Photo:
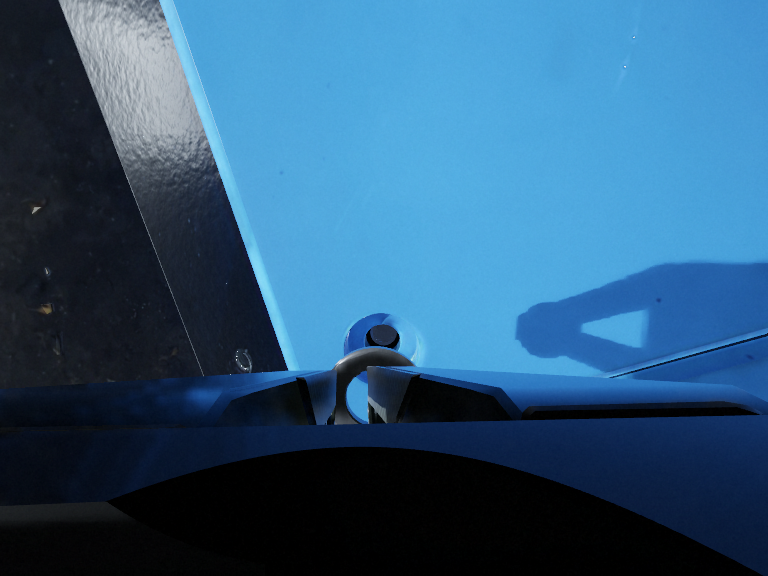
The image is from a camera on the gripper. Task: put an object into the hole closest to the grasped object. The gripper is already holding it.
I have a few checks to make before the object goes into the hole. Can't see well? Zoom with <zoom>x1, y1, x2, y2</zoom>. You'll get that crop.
<zoom>270, 230, 520, 480</zoom>
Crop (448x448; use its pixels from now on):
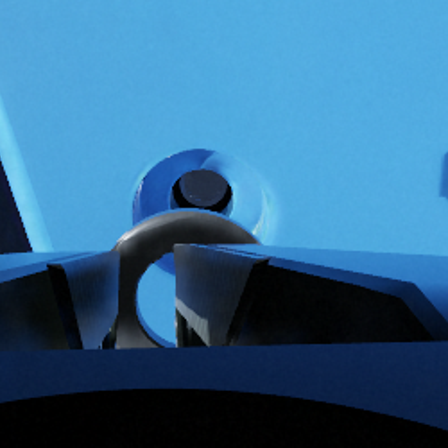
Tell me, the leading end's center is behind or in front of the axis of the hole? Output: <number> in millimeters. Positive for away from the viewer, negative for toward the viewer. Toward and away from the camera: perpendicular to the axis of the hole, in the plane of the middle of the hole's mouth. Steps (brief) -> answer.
Leading end at (189, 295), hole at (200, 216)
Gap along the axis ≈ 77.1 mm
Pushed straight in, it lands at (200, 177)
Its miss has a component of 38.4 px toward the viewer
Scale that way ≈ 3.3 px/mm
Offset = 38.4 / 3.3 = 11.6 mm
Answer: -11.6
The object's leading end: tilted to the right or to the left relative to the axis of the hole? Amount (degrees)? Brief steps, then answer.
Leading end at (189, 295)
10 mm back along its center line: (185, 326)
If it were straight, that would be at (187, 326)
The difference has a component of 1.3 px to the left
At about 6.77 px/mm, that's 1.3 / 6.77 = 0.2 mm
Its back end leans asin(0.2 / 10) = 1° that way, so its leading end points to the right
Answer: 1 degree right
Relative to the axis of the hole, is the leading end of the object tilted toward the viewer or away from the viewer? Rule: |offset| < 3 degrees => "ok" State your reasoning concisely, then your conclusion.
Leading end at (189, 295)
10 mm back along its center line: (185, 326)
If it were straight, that would be at (187, 326)
The difference has a component of 0.1 px away from the viewer
At about 6.38 px/mm, that's 0.1 / 6.38 = 0.0 mm
Its back end leans asin(0.0 / 10) = 0° that way
Answer: ok
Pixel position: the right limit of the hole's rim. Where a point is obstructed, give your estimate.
(268, 221)
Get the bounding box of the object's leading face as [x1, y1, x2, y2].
[99, 207, 281, 380]
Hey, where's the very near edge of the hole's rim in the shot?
(205, 149)
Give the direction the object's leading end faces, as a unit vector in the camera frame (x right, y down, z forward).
[0.03, -0.13, 0.99]
